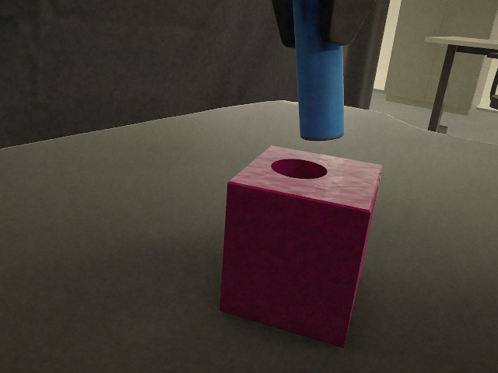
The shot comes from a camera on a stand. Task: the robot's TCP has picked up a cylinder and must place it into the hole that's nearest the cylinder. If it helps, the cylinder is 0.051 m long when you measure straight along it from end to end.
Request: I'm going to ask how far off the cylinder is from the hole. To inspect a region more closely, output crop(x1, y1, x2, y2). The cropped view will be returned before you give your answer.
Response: crop(150, 0, 440, 290)
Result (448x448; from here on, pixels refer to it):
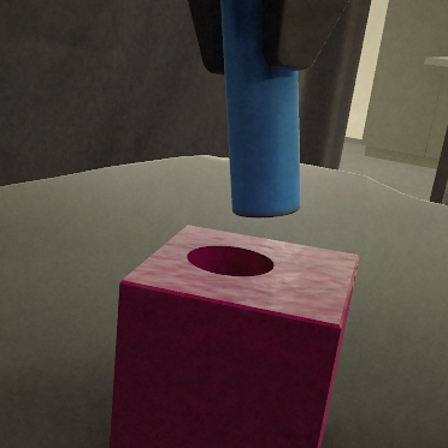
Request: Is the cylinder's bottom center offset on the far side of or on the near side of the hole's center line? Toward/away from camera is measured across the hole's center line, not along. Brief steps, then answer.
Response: Bottom at (266, 211), hole at (230, 260)
Gap along the axis ≈ 11.2 mm
Pushed straight in, it lands at (260, 255)
Its miss has a component of 8.1 px to the far side
Scale that way ≈ 1.35 px/mm
Offset = 8.1 / 1.35 = 6.0 mm
=> Far side
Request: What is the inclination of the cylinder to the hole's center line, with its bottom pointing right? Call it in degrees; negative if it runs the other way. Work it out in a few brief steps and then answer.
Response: Bottom at (266, 211)
30 mm back along its center line: (261, 78)
If it were straight, that would be at (285, 78)
The difference has a component of 24.0 px left
At about 4.59 px/mm, that's 24.0 / 4.59 = 5.2 mm
Its back end leans asin(5.2 / 30) = 10° that way, so its bottom points right
=> 10
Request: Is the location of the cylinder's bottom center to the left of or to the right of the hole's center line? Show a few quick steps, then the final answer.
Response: Bottom at (266, 211), hole at (230, 260)
Gap along the axis ≈ 11.2 mm
Pushed straight in, it lands at (260, 255)
Its miss has a component of 29.2 px right
Scale that way ≈ 4.24 px/mm
Offset = 29.2 / 4.24 = 6.9 mm
=> Right
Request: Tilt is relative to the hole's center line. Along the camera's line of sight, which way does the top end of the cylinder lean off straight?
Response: Away from the camera
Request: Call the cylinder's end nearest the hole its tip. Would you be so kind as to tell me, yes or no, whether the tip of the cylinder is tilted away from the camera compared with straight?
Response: No
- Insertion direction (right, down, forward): [-0.07, 0.92, 0.38]
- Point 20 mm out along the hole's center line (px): (240, 176)
